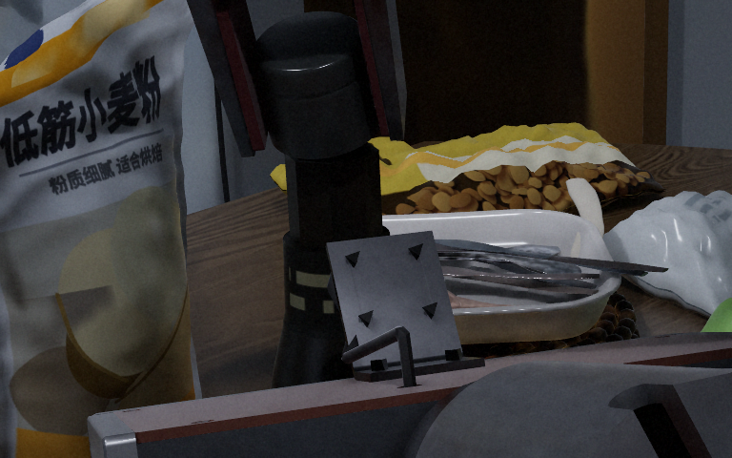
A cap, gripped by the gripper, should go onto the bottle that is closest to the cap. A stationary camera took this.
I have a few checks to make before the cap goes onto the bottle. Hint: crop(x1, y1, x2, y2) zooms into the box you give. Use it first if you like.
crop(200, 0, 470, 270)
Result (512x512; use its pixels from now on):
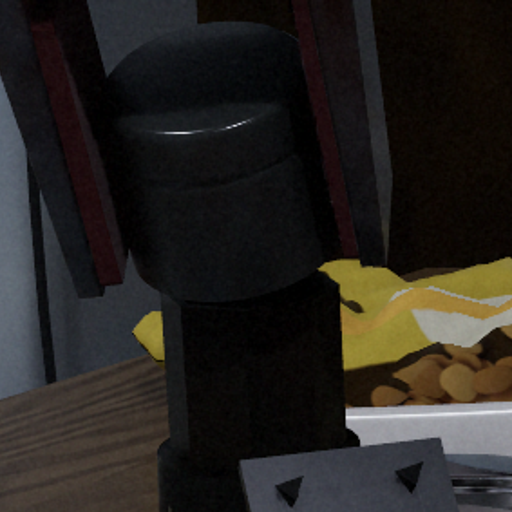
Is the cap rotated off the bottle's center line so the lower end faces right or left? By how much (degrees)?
8° right
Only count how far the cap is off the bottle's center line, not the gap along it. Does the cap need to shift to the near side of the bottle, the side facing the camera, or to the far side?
far
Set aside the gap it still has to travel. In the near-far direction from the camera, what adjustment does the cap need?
Move it farther from the camera.
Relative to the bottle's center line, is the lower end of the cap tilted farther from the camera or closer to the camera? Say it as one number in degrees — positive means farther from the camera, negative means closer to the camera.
20
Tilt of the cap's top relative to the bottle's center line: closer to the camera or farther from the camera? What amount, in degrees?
20° closer
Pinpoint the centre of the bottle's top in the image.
[249, 286]
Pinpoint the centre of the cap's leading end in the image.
[240, 236]
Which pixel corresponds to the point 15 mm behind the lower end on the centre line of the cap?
[219, 147]
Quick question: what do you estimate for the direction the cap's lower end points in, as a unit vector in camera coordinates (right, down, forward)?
[0.17, 0.78, 0.61]
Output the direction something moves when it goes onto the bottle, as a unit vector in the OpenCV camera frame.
[0.05, 0.95, 0.31]
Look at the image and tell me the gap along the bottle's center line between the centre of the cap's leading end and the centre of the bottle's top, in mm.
8.9
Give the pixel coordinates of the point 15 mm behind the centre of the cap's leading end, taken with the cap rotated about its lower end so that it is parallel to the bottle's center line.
[234, 132]
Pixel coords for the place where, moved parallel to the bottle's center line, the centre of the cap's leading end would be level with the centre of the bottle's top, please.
[243, 297]
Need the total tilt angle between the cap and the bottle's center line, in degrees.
21
